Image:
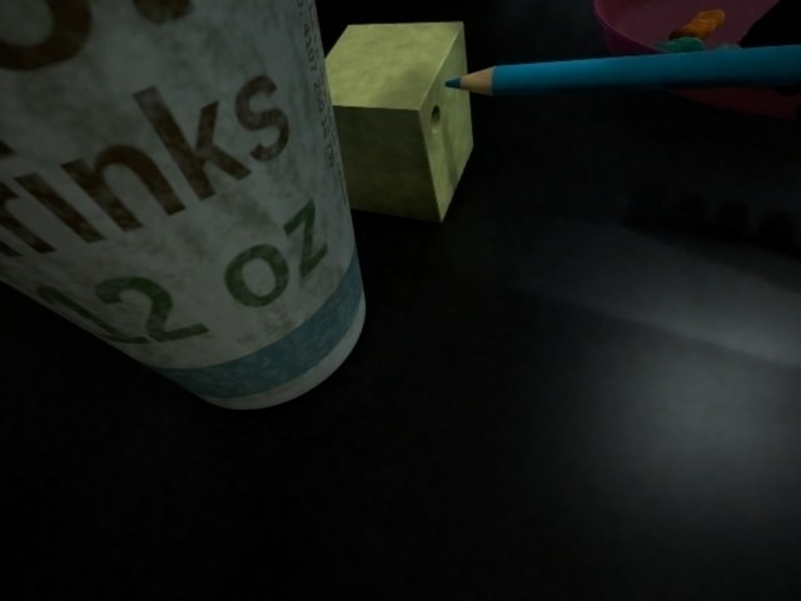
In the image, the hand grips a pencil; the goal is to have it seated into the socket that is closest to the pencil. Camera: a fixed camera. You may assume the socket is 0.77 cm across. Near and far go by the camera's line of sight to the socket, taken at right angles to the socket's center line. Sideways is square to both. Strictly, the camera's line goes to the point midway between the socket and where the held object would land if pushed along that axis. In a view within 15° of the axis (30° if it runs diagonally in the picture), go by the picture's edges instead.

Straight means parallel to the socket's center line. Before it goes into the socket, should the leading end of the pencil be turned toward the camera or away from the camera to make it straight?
toward
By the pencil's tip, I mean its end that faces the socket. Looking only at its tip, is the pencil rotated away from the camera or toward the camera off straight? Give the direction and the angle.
Away from the camera, 4°
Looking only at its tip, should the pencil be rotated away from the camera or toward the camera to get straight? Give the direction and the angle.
Toward the camera, 4°
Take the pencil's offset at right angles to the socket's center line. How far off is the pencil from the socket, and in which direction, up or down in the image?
9.2 mm up
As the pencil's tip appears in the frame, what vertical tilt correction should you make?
Tip tilted up
